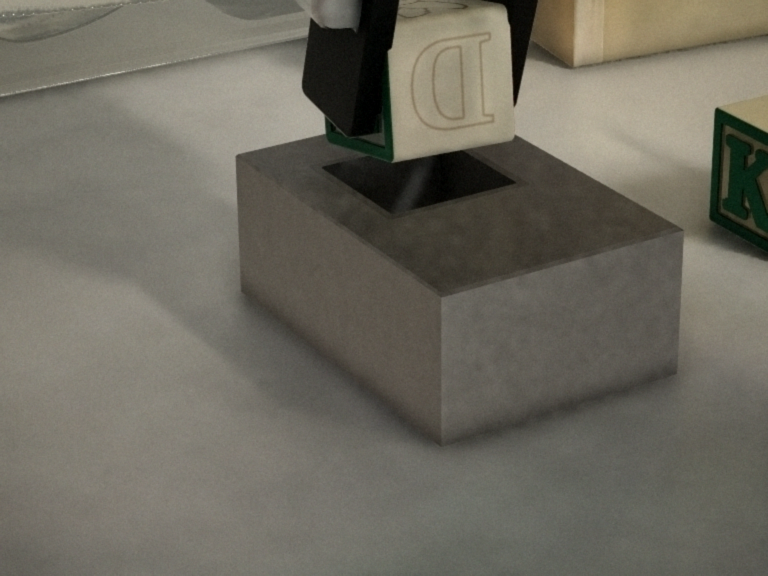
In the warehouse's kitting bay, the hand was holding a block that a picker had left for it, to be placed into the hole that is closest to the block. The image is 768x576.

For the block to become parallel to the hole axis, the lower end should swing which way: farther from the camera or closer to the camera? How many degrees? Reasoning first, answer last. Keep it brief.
If it were straight, the block would be seen about 68° from end-on
It's seen about 78° from end-on
Its tail end leans 78 - 68 = 10° farther from the camera, so its lower end points closer to the camera
Final answer: 10° farther

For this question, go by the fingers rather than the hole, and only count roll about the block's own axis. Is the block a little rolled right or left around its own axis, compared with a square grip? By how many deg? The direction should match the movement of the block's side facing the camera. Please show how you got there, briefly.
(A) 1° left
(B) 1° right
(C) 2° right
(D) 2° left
Across its lower end, its midline runs from (358, 153) to (479, 131)
Square in the fingers, that would run from (359, 153) to (478, 131)
So it's rolled about 2° left
Final answer: D

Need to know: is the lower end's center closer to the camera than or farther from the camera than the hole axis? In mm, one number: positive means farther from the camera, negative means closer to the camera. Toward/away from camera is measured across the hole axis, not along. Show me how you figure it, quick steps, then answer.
Lower end at (419, 142), hole at (418, 175)
Gap along the axis ≈ 7.4 mm
Pushed straight in, it lands at (419, 173)
Its miss has a component of 1.0 px farther from the camera
Scale that way ≈ 1.79 px/mm
Offset = 1.0 / 1.79 = 0.6 mm
Final answer: 0.6

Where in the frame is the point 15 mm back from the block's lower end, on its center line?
(415, 74)

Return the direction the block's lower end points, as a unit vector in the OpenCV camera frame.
[0.06, 0.96, 0.27]

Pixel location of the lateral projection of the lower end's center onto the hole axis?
(417, 143)
